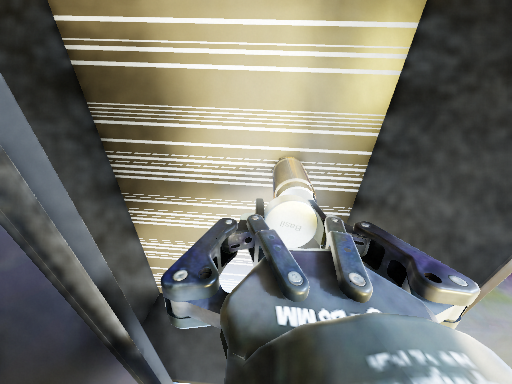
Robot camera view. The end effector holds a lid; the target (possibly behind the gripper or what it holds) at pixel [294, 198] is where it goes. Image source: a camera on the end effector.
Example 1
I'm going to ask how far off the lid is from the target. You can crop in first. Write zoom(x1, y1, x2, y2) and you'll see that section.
zoom(240, 130, 360, 250)
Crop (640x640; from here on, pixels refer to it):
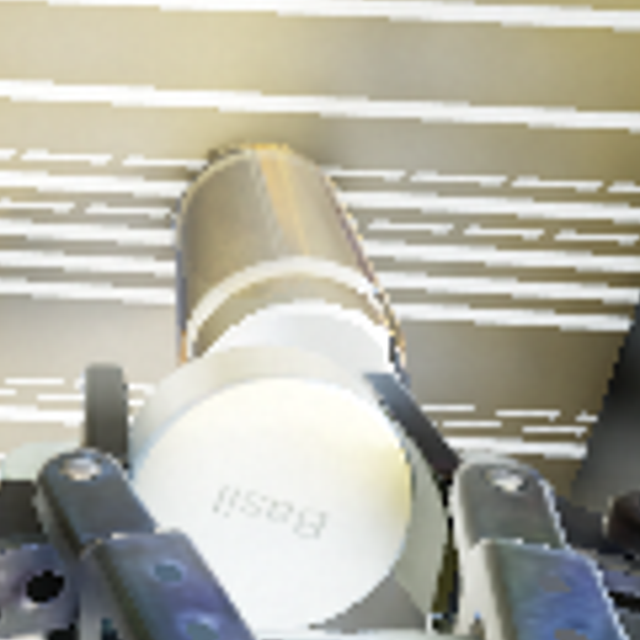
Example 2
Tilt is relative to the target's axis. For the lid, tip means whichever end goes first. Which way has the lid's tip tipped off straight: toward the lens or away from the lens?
Away from the lens, by 8°.
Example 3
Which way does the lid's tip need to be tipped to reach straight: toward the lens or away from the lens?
Toward the lens, by 8°.
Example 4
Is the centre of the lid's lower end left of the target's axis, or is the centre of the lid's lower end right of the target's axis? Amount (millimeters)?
10 mm left
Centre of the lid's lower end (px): (253, 469)
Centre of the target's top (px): (291, 364)
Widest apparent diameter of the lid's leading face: 272 px
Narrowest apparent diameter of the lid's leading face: 239 px
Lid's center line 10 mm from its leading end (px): (265, 499)
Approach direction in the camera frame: [0.07, -0.48, 0.88]
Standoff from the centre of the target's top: 35 mm
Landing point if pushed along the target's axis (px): (237, 361)
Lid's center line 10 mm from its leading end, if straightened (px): (260, 508)
